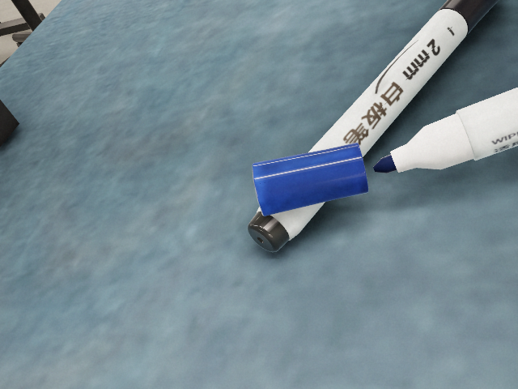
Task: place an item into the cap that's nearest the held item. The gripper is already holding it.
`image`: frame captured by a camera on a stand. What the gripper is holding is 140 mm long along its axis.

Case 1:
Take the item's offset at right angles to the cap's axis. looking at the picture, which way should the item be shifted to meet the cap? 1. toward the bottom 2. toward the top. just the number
2
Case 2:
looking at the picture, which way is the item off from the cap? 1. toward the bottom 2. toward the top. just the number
1
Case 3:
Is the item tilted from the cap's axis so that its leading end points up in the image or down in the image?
down
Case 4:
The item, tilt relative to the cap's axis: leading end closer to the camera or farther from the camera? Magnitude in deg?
farther, 9°
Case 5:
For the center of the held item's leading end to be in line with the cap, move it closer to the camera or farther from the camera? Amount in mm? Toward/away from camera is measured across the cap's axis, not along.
Hard to tell from this view: somewhere between 16.0 mm closer and 2.0 mm farther. A closer look or another angle would help.
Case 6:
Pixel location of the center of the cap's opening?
(363, 167)
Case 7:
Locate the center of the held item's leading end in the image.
(374, 169)
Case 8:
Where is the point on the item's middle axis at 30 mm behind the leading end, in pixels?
(479, 130)
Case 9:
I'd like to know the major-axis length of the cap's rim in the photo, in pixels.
46 px
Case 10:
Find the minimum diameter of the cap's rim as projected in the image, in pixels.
3 px
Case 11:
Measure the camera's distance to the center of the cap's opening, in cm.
16.6 cm
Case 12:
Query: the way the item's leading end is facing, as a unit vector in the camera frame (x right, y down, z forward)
[-0.90, 0.34, 0.27]
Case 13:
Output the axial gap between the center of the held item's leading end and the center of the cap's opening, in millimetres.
3.0 mm
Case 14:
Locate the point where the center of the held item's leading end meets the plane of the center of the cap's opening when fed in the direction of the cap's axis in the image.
(363, 171)
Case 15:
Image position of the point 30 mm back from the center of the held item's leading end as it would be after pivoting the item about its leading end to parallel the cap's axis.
(481, 146)
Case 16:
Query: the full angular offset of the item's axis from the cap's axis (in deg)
12°
